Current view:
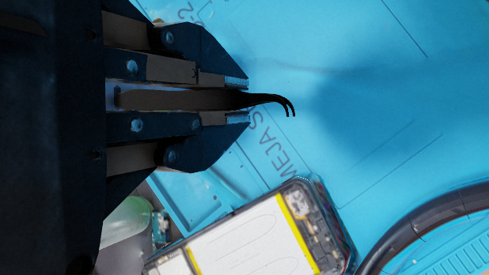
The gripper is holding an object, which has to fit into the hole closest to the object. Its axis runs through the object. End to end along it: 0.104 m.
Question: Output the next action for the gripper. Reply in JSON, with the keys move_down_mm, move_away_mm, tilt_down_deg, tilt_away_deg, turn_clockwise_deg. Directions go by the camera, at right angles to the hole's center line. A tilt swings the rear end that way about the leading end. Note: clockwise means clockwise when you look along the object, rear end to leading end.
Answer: {"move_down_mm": -1.7, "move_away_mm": 1.7, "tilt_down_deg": 0, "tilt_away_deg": 4, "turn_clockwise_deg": 0}

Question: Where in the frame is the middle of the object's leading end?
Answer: [116, 101]

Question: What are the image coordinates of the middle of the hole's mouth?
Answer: [117, 97]

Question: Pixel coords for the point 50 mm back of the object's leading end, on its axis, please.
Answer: [192, 100]

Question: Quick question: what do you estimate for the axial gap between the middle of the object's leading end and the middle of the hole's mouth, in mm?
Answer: 1 mm

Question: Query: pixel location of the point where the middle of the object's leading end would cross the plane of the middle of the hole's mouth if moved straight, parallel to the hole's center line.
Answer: [114, 101]

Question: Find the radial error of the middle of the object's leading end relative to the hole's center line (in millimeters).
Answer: 2 mm
